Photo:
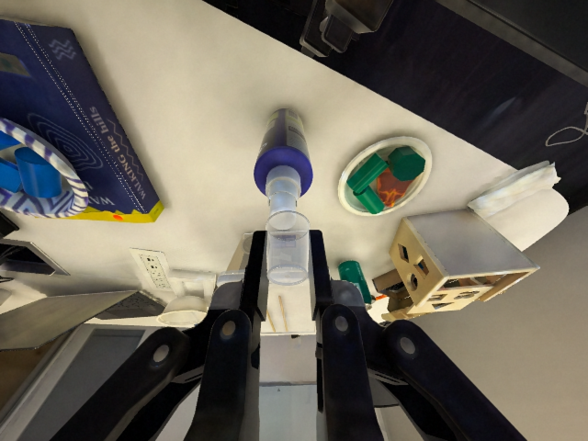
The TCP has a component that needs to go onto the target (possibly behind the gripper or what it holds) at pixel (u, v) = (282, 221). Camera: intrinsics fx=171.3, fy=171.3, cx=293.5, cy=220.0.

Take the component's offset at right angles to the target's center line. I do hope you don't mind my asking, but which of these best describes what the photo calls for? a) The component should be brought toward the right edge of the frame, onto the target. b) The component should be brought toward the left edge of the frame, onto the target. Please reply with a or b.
b

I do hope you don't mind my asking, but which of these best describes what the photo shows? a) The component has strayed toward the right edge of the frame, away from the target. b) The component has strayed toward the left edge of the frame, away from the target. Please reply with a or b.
a

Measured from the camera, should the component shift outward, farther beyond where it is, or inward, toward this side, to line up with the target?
Outward

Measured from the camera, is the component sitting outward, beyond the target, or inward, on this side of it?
Inward
